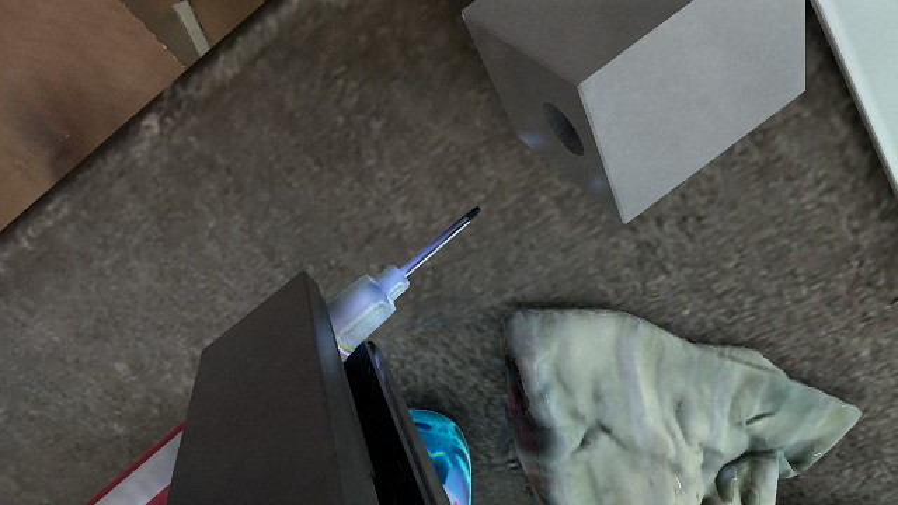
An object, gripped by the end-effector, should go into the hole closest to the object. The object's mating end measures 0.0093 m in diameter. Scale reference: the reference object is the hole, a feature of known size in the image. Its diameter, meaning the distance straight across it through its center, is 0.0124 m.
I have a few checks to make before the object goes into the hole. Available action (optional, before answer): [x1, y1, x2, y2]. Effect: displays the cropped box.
[290, 20, 640, 370]
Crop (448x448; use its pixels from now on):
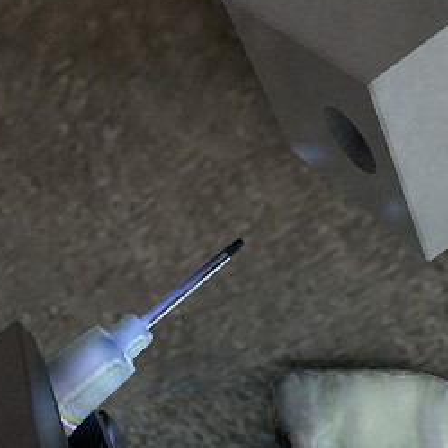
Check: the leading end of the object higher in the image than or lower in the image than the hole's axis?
lower
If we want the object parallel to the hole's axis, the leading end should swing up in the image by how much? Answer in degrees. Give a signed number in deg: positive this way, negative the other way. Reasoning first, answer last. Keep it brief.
Leading end at [242, 240]
30 mm back along its center line: [84, 374]
If it were straight, that would be at [76, 362]
The difference has a component of 14.1 px down in the image
At about 6.94 px/mm, that's 14.1 / 6.94 = 2.0 mm
Its rear end leans asin(2.0 / 30) = 4° that way, so its leading end points up in the image
Final answer: -4
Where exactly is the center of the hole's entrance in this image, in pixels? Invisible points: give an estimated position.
[349, 140]
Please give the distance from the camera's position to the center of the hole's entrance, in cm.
12.2 cm
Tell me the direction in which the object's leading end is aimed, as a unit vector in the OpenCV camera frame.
[0.76, -0.65, 0.09]
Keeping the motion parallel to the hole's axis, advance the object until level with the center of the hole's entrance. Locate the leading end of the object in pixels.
[363, 152]
